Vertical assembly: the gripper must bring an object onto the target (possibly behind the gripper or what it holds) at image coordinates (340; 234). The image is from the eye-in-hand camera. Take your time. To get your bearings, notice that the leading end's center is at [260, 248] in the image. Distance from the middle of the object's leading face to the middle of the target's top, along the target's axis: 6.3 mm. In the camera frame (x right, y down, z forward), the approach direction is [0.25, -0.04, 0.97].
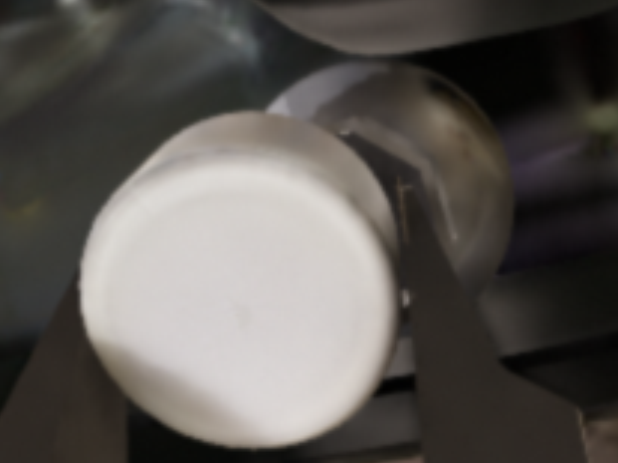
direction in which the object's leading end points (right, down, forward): [0.12, -0.23, 0.97]
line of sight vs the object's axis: 20°
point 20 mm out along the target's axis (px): [312, 261]
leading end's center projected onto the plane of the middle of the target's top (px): [271, 240]

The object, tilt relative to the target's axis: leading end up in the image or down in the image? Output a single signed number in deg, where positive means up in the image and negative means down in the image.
+11

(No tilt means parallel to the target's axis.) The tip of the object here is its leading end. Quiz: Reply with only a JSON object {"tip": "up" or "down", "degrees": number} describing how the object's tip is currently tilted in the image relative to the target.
{"tip": "up", "degrees": 11}

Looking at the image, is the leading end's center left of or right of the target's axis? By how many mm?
left, 8.4 mm

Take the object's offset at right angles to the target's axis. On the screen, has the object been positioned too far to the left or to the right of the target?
It has been positioned too far to the left.

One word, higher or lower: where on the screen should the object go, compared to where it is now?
higher

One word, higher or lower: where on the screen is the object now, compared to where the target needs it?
lower

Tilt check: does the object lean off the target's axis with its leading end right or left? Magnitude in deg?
left, 7°

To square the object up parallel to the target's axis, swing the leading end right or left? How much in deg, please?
right, 7°
